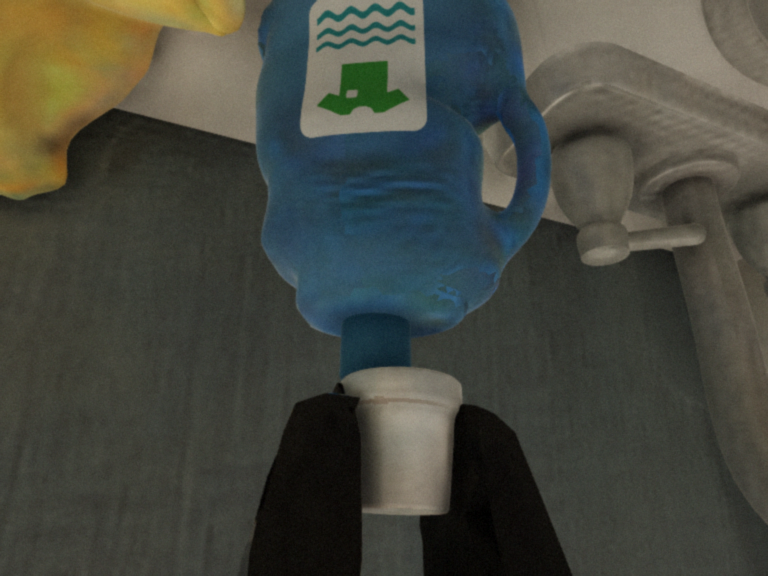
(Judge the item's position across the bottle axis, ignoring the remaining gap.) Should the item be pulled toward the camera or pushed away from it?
pushed
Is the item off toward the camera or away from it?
toward
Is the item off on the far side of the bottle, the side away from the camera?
No
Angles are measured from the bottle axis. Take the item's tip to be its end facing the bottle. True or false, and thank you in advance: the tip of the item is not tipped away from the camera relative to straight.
False
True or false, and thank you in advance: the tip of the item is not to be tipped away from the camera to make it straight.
True
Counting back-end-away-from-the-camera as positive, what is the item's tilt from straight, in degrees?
-4 degrees
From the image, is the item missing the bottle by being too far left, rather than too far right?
No
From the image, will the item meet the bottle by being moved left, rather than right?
Yes
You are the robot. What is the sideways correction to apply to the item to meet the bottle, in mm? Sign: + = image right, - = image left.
-5 mm
